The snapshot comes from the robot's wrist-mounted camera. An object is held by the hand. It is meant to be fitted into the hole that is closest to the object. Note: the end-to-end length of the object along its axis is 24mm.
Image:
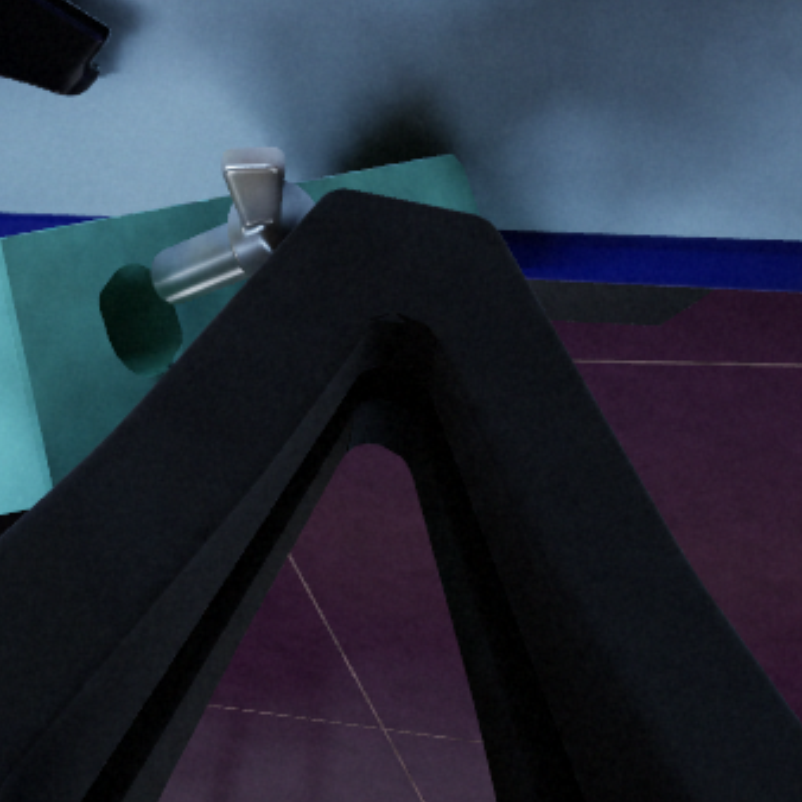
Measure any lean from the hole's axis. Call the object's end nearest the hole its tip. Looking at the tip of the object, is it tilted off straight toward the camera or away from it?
Away
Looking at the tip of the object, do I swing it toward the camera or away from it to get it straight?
Toward
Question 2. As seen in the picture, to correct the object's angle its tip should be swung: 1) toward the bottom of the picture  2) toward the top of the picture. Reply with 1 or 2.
2
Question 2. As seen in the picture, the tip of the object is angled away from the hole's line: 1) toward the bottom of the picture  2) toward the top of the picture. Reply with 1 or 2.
1
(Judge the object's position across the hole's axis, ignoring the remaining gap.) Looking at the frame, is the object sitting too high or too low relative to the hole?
Too high
